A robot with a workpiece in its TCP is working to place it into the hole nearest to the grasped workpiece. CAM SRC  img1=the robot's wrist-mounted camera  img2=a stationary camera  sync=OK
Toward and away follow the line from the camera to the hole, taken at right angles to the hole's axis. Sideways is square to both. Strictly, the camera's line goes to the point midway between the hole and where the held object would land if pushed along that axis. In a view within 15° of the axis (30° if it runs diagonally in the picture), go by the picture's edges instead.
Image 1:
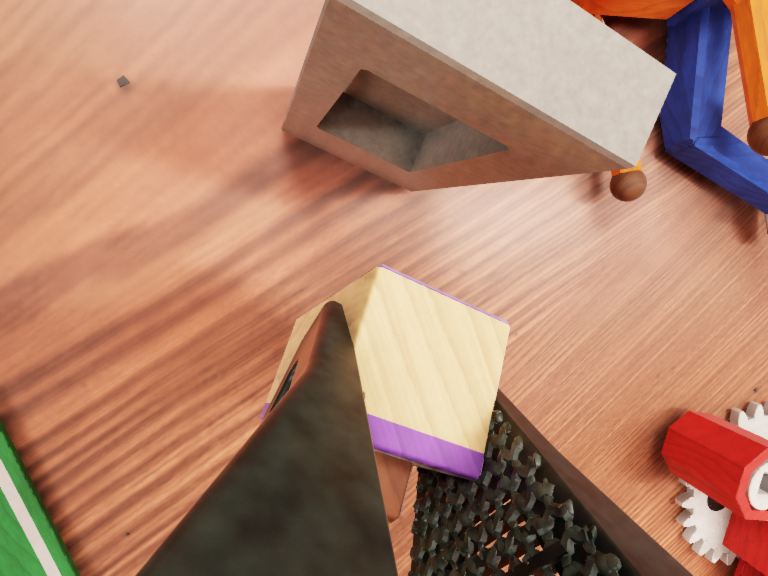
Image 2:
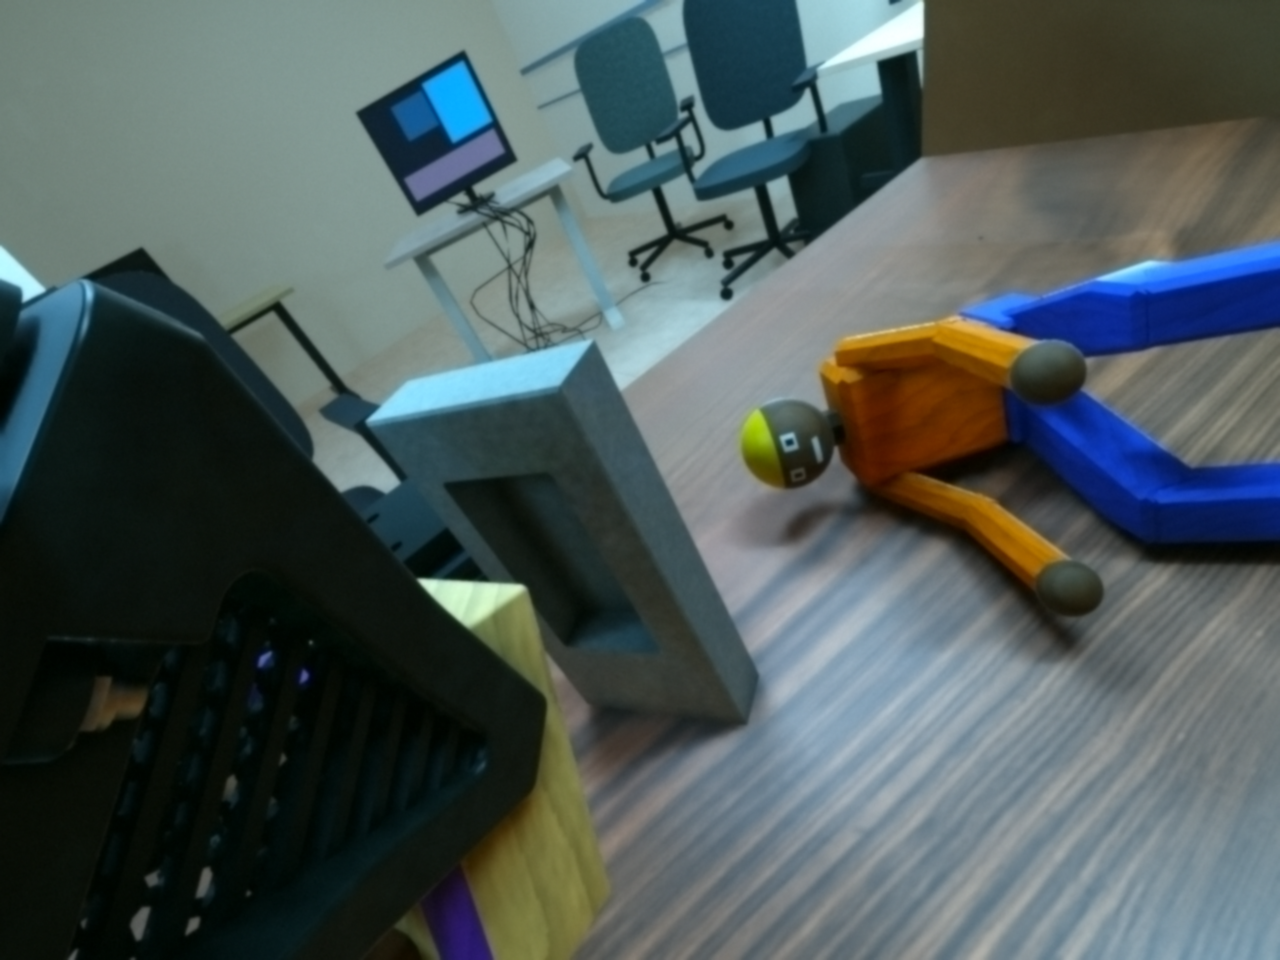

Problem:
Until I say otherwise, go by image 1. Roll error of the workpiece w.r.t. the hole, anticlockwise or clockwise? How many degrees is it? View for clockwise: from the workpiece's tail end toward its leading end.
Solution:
0°
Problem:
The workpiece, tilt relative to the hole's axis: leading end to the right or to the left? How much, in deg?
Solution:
Left, 4°
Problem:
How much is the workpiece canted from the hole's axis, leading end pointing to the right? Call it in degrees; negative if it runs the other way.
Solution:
-4
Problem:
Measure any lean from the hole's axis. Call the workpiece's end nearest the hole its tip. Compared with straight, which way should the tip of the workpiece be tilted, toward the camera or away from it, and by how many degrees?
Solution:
Toward the camera, 23°
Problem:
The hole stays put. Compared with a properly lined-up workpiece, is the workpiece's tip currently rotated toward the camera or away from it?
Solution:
The tip is rotated 23° away from the camera.
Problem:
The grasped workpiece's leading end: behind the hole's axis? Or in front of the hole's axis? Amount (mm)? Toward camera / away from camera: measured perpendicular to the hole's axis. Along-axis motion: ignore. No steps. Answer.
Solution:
In front, 1.4 mm
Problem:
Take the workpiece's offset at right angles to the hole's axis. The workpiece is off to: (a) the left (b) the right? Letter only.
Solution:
b
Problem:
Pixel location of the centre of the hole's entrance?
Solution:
[392, 135]
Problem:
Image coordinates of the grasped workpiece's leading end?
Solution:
[384, 318]
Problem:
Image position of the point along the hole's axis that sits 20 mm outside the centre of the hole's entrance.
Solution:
[362, 209]
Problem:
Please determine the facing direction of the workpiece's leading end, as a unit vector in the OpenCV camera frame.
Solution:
[0.28, -0.90, 0.34]
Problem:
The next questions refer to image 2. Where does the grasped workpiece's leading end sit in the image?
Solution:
[509, 732]
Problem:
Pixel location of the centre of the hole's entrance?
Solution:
[558, 573]
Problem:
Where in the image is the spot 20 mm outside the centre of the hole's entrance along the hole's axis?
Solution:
[521, 640]
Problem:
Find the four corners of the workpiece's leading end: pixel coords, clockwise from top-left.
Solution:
[404, 575], [530, 581], [615, 891], [493, 846]
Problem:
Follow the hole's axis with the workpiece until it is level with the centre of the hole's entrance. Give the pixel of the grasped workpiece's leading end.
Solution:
[597, 558]
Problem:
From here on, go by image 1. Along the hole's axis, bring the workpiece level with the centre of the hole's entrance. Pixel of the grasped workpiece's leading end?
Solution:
[450, 158]
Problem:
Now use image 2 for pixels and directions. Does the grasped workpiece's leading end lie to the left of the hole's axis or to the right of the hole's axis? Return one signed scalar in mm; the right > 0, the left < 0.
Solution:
6.6
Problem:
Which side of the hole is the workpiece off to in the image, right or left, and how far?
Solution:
Right, 6.6 mm
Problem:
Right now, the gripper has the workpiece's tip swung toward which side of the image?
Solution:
Right
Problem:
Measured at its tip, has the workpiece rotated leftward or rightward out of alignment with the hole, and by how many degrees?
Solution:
Rightward, 18°
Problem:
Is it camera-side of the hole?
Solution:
Yes.
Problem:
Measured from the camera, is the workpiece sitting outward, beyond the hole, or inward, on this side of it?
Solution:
Inward
